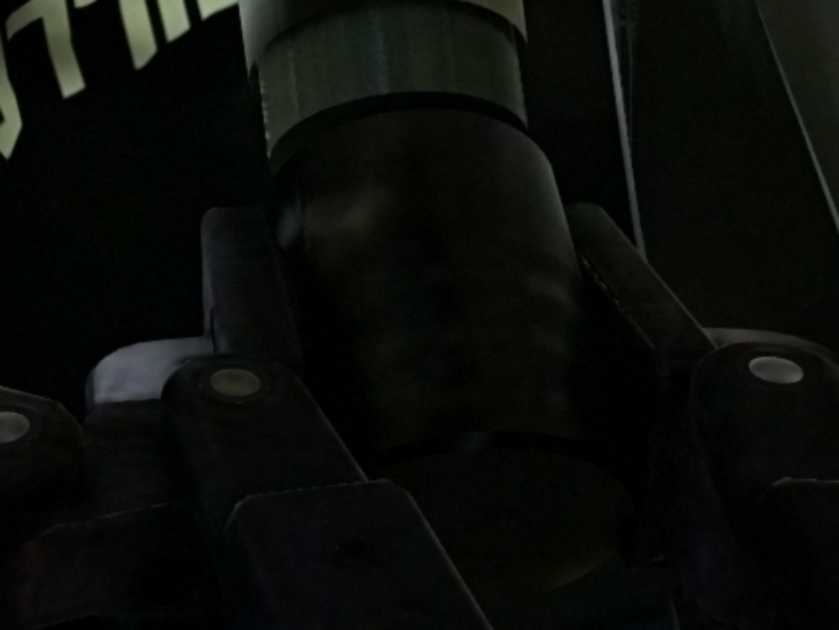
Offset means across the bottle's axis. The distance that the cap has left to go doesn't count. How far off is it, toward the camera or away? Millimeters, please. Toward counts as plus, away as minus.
-2 mm

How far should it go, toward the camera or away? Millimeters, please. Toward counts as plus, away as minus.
+2 mm

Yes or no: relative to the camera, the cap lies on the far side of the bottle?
Yes

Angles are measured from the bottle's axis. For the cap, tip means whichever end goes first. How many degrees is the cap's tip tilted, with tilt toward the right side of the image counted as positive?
-3°

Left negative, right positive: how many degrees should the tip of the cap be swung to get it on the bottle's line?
3°

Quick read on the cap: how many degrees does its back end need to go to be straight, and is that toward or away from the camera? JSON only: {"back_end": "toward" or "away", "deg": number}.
{"back_end": "away", "deg": 14}

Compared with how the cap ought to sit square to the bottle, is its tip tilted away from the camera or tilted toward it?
Away from the camera

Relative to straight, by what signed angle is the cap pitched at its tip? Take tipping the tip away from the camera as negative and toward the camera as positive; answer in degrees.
-14°
